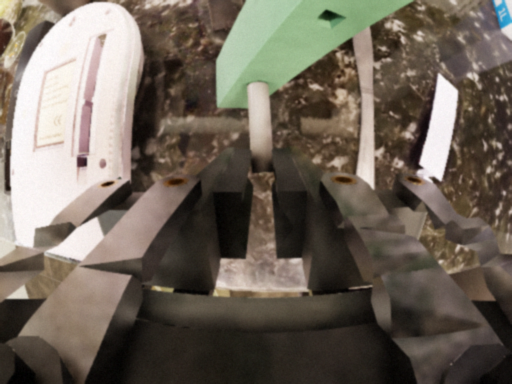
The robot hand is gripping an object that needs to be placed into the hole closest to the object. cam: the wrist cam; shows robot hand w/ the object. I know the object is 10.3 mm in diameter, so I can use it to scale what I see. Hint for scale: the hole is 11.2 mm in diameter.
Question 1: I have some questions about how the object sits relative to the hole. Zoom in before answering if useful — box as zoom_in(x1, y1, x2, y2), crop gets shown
zoom_in(180, 30, 300, 150)
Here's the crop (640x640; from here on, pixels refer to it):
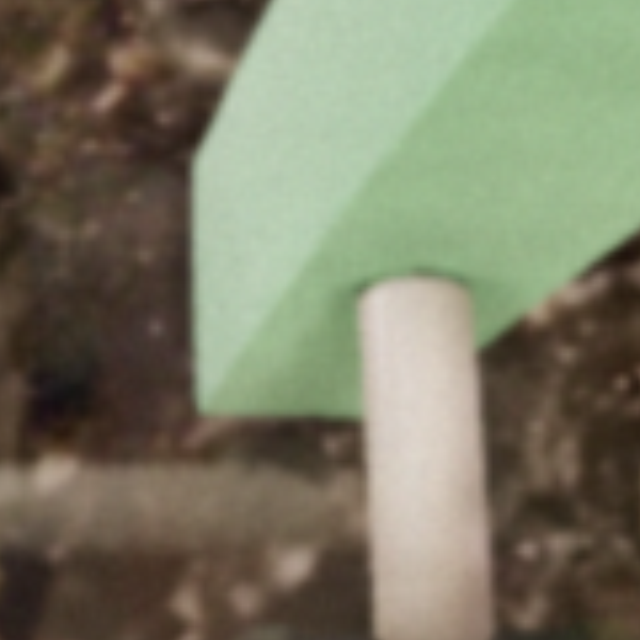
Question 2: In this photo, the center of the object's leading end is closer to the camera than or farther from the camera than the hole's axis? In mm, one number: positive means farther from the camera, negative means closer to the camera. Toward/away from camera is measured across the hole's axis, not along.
-7.5
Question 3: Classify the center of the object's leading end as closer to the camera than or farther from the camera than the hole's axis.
closer
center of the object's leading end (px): [415, 292]
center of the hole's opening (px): [413, 291]
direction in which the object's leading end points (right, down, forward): [-0.05, -1.00, -0.07]
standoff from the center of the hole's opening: 3.2 mm
